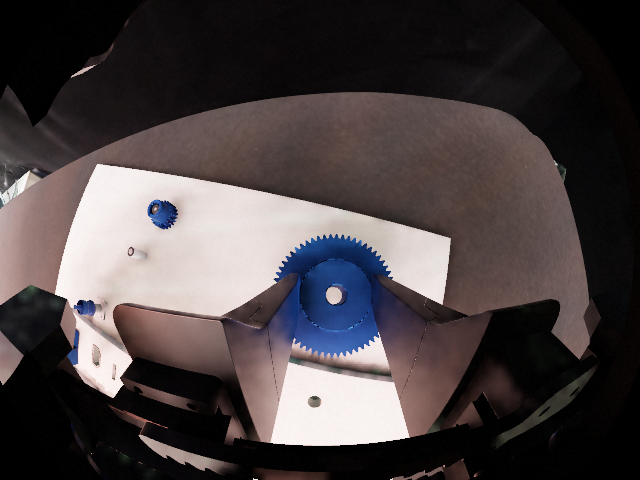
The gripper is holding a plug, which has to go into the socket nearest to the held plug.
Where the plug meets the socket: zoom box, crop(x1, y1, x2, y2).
crop(30, 290, 130, 390)
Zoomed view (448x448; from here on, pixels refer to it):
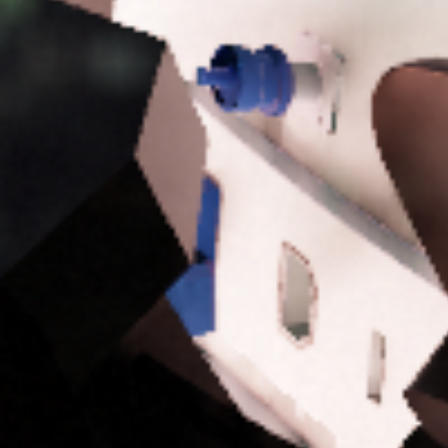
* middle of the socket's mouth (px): (296,300)
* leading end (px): (206,292)
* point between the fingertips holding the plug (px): (145,294)
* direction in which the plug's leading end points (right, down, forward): [-0.01, 0.17, 0.99]
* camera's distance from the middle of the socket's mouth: 26.5 cm
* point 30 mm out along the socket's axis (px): (190,315)
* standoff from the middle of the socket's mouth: 0.021 m
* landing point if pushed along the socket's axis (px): (280,283)
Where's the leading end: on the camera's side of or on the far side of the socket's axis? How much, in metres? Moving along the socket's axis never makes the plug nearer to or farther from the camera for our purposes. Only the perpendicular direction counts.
0.005 m to the far side
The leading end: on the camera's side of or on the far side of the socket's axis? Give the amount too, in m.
0.005 m to the far side
